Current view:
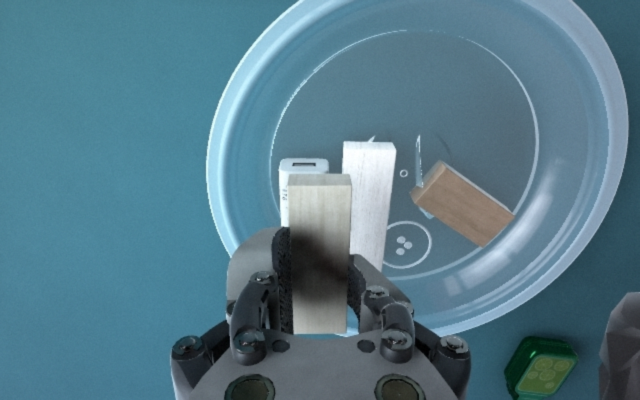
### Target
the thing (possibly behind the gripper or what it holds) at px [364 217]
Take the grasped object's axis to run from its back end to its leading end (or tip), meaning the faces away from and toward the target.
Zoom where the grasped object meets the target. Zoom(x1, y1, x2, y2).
zoom(190, 60, 460, 330)
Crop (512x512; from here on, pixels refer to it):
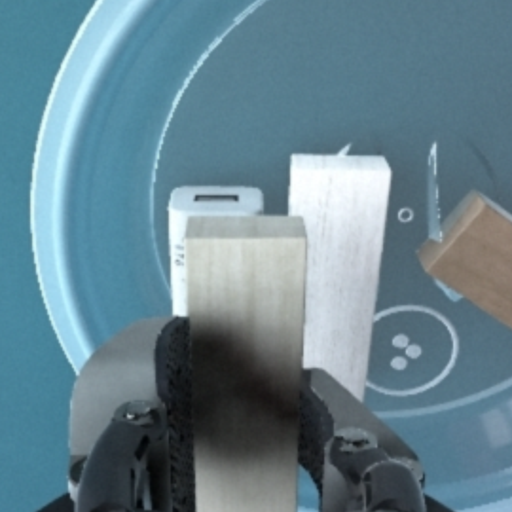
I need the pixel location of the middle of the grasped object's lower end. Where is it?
(245, 363)
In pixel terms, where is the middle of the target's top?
(331, 299)
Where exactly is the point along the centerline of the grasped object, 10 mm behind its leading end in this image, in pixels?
(245, 383)
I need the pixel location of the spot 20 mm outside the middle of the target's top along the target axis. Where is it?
(339, 331)
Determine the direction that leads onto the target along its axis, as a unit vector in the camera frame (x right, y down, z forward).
[-0.01, -0.46, 0.89]
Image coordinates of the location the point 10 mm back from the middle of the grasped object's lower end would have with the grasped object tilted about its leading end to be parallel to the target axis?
(245, 384)
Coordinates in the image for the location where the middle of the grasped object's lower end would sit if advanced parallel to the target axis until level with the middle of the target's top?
(244, 296)
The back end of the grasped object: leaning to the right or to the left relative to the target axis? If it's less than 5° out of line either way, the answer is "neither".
neither
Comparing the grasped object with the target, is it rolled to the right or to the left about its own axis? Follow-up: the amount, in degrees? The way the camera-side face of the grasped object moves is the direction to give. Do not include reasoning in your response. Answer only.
Left, 1.5°
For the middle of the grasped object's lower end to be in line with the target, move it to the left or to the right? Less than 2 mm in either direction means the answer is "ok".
Right
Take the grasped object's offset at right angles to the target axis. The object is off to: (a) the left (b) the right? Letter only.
a
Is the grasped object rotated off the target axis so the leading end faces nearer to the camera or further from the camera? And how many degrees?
Further, 1.0°
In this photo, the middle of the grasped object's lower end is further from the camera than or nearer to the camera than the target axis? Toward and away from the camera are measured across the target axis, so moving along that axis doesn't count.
Nearer
